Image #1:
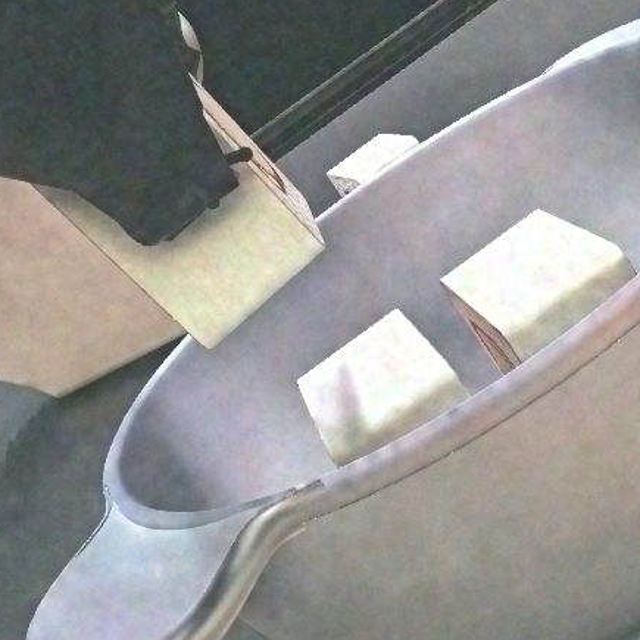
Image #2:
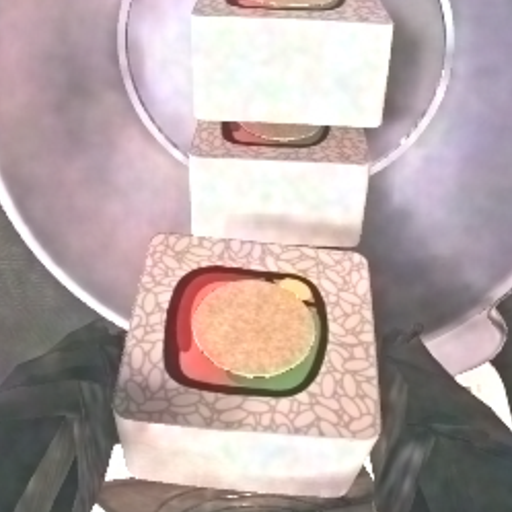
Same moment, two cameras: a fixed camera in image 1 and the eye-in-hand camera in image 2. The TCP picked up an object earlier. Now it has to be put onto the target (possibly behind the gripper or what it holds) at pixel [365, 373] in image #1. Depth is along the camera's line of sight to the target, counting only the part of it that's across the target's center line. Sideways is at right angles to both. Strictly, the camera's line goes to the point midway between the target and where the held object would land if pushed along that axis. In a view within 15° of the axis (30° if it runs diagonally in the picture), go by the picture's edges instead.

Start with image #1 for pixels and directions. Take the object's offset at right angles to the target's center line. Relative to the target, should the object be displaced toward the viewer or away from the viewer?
Toward the viewer

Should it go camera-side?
Yes.

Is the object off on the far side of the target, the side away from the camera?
Yes

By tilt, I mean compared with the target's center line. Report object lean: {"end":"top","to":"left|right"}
{"end":"top","to":"left"}

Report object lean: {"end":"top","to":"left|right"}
{"end":"top","to":"left"}

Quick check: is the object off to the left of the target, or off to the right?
It's off to the right.
